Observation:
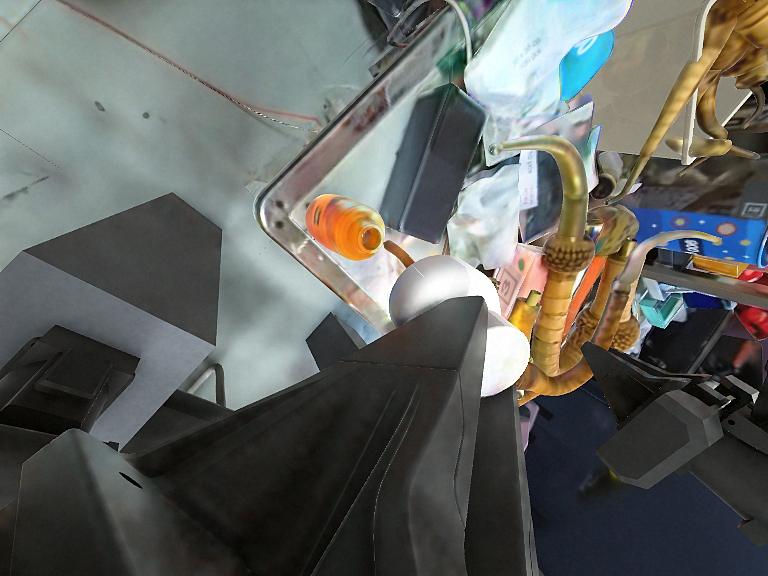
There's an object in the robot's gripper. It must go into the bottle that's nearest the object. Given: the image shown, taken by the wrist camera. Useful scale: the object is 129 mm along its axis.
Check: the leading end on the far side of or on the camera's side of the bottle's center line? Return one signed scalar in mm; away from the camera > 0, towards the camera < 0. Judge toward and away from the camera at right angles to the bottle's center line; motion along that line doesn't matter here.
8.3

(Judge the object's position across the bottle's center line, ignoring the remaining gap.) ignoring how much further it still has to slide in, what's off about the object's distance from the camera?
it's too far

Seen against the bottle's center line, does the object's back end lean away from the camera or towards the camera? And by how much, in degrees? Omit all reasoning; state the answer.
Towards, 14 degrees

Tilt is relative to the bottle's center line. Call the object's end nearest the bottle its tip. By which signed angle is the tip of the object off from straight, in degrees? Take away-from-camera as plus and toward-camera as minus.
+14°

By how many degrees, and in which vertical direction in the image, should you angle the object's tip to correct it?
7° down
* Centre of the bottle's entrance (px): (371, 239)
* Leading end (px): (388, 244)
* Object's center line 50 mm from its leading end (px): (409, 266)
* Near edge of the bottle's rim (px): (362, 235)
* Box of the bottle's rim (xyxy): [361, 228, 381, 249]
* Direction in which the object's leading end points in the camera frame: [-0.20, -0.36, 0.91]
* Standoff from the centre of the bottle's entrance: 9.2 mm
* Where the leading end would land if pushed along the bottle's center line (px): (382, 242)
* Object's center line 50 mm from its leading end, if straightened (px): (432, 265)
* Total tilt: 16 degrees
